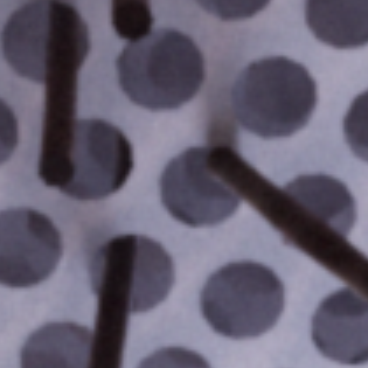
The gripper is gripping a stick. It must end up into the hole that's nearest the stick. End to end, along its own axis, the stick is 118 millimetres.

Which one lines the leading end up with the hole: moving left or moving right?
left

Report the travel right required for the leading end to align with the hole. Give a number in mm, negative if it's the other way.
-2.1

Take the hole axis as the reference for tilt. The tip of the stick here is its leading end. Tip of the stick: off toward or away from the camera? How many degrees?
Away, 5.9°

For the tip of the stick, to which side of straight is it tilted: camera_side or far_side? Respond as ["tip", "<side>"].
["tip", "far_side"]

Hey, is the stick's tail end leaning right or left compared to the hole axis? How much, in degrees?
11.6° right

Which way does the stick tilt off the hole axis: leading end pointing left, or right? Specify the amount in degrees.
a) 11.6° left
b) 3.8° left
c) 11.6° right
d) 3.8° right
a

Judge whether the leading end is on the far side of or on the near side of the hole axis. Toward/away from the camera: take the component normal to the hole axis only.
near side
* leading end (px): [222, 162]
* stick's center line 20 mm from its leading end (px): [277, 207]
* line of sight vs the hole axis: 19.3°
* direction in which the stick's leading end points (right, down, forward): [-0.26, -0.15, 0.95]
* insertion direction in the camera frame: [-0.08, -0.28, 0.96]

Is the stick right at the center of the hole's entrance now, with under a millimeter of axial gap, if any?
yes
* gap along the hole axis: 0.9 mm
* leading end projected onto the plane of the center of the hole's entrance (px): [221, 159]
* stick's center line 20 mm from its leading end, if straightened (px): [234, 238]
